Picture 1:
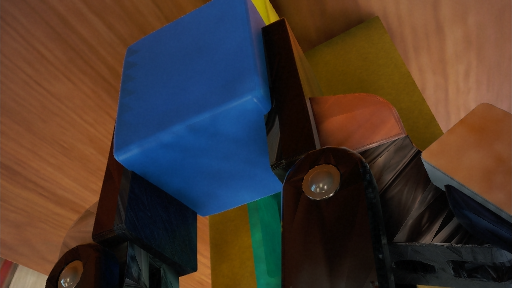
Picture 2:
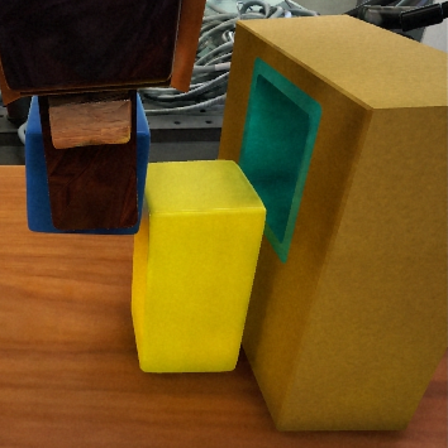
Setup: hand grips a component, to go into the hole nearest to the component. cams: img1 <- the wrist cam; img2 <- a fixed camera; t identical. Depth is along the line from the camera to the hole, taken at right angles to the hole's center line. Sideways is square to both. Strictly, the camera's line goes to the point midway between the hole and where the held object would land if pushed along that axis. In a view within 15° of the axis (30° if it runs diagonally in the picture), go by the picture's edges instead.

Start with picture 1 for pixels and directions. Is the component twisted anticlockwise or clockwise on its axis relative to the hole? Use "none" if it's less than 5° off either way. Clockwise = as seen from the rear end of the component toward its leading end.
none

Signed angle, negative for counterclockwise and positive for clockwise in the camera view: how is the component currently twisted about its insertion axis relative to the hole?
2°

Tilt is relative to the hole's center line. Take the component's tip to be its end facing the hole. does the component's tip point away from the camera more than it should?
yes

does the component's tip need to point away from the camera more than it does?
no
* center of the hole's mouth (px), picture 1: x=310, y=205
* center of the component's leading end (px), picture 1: x=251, y=145
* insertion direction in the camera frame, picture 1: [0.49, 0.52, 0.70]
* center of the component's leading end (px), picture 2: x=139, y=160
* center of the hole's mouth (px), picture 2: x=269, y=155
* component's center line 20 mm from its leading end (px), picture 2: x=67, y=158
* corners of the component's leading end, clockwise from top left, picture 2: x=139, y=87, x=152, y=133, x=139, y=238, x=130, y=180
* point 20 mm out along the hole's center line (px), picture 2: x=194, y=157
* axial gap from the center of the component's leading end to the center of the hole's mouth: 35 mm
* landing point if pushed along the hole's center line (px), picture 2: x=270, y=155
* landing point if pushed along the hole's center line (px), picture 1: x=309, y=205

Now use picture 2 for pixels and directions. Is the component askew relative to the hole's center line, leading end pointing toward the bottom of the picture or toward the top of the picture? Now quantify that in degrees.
4° down

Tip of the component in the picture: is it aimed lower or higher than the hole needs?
lower
